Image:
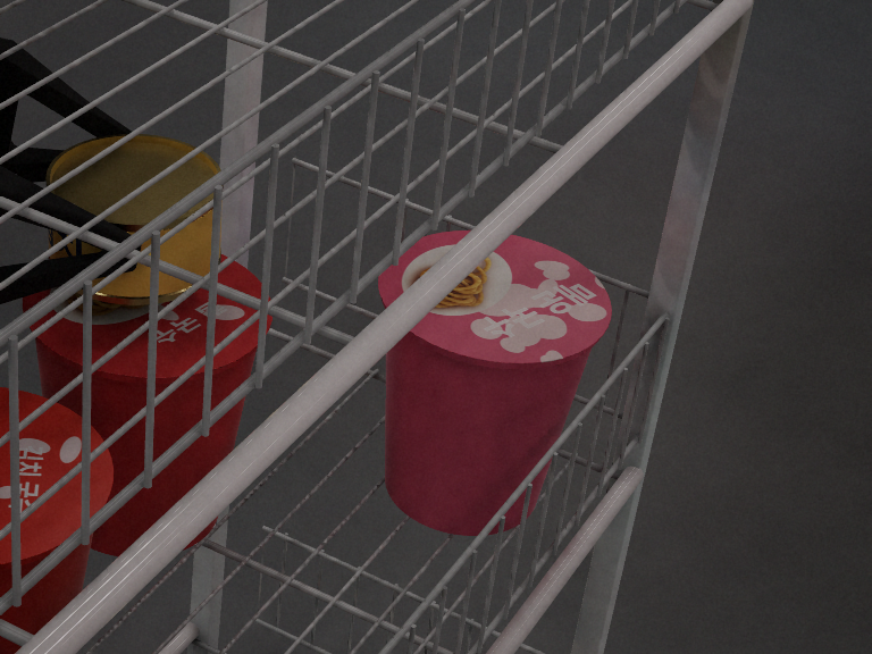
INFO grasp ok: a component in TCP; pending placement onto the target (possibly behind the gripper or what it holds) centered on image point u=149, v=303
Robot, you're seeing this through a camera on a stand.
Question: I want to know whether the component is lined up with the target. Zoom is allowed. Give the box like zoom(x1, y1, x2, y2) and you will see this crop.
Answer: zoom(0, 100, 400, 500)
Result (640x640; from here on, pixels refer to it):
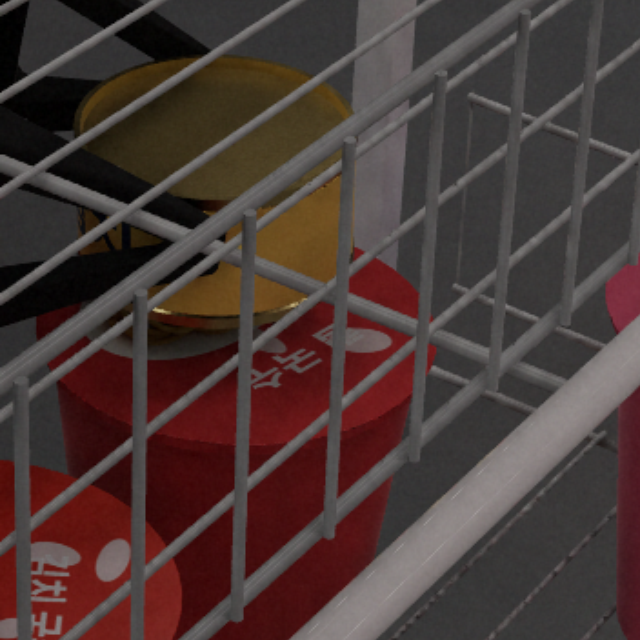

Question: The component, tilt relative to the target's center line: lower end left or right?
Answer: right

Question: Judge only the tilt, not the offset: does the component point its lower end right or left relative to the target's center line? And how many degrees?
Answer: 2° right

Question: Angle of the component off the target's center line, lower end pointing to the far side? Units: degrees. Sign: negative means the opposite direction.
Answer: 0
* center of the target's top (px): [238, 325]
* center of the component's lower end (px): [216, 250]
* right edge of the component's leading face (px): [353, 253]
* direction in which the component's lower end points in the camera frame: [-0.09, 0.81, 0.57]
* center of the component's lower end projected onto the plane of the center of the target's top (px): [213, 323]
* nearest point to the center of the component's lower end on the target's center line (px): [241, 252]
